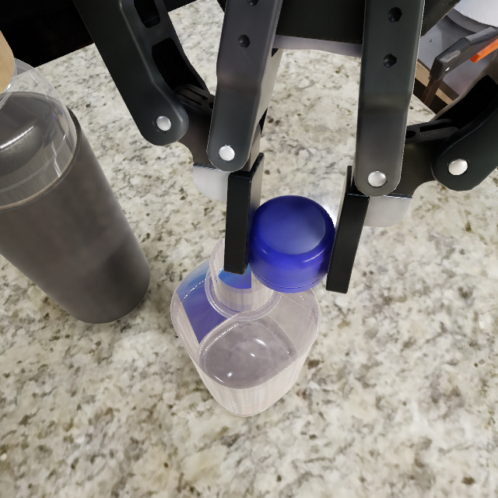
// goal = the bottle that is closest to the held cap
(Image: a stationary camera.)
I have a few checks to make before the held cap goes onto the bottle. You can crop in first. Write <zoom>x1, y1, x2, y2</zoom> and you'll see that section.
<zoom>190, 130, 430, 370</zoom>
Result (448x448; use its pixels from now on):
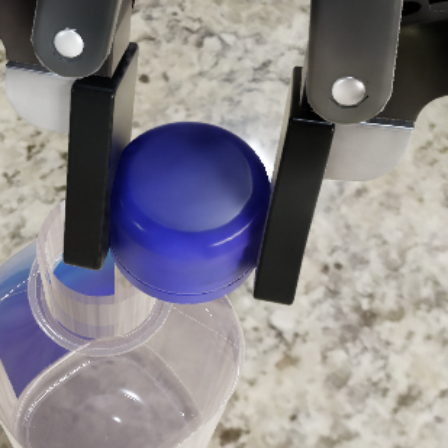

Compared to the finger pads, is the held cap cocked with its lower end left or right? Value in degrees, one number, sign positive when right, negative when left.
0

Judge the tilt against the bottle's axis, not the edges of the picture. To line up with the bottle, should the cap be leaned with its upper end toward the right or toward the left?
Its upper end should be leaned toward the right.

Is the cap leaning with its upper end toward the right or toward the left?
Its upper end is leaning toward the left.

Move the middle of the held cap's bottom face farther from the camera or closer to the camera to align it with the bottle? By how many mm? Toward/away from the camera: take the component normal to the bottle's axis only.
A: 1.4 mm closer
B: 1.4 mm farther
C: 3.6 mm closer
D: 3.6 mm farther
A

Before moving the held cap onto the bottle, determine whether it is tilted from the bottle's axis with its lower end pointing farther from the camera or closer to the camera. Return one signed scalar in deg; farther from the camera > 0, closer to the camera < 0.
-4

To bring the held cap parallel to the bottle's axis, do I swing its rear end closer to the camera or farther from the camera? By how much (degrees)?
Closer, 4°
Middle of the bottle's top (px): (99, 245)
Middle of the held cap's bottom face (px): (184, 235)
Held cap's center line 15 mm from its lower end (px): (188, 193)
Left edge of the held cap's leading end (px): (108, 231)
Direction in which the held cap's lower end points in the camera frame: [0.03, 0.51, 0.86]
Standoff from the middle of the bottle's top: 4.2 mm
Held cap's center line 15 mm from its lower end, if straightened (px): (190, 199)
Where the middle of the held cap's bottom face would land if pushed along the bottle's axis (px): (183, 244)
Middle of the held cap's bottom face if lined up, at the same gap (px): (99, 236)
